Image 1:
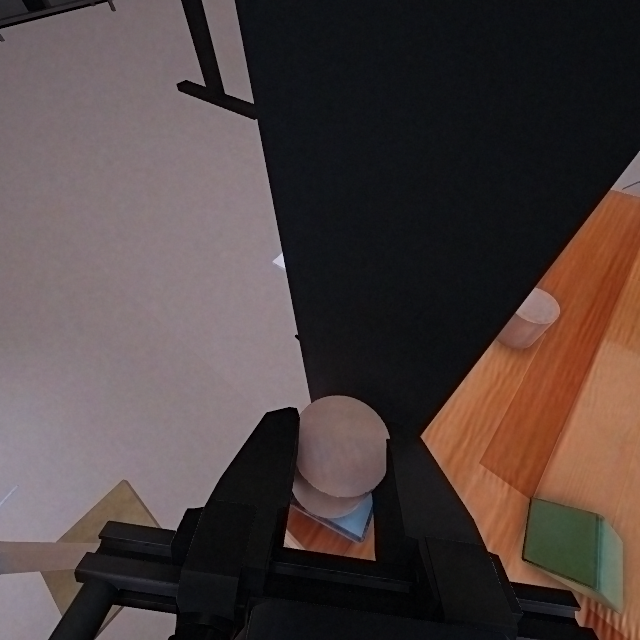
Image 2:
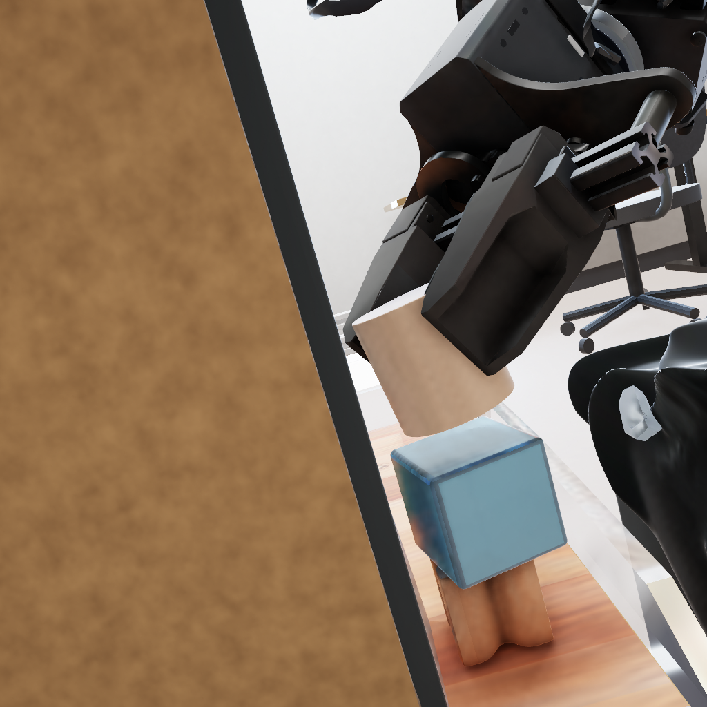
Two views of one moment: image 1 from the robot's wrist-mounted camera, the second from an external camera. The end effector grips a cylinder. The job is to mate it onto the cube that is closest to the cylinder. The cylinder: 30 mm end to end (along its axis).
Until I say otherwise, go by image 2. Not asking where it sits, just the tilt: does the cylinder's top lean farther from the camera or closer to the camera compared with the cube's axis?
farther
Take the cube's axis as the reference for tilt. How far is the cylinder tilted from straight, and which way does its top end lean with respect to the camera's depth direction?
2 degrees, top end away from the camera
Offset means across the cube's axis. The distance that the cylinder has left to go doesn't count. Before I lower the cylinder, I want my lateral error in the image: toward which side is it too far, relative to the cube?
The right.
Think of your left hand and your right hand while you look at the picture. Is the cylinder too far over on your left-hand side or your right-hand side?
It's too far over on the right-hand side.
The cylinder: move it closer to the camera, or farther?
Farther
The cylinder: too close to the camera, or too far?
Too close
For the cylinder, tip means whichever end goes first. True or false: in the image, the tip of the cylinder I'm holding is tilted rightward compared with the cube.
True
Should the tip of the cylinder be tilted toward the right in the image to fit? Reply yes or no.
no
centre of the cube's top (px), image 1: (340, 480)
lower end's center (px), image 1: (329, 471)
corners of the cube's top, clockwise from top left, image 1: (320, 427), (390, 460), (363, 544), (286, 502)
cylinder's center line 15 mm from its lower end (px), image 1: (335, 457)
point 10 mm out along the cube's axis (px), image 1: (340, 476)
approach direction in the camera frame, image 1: [0.04, 0.57, 0.82]
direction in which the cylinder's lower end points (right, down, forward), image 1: [-0.10, 0.65, 0.76]
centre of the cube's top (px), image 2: (460, 444)
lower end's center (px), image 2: (458, 408)
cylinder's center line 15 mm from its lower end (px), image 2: (432, 353)
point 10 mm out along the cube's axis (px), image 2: (451, 406)
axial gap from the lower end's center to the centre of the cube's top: 10.3 mm
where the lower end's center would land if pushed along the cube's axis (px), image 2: (468, 447)
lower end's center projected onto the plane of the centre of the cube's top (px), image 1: (330, 476)
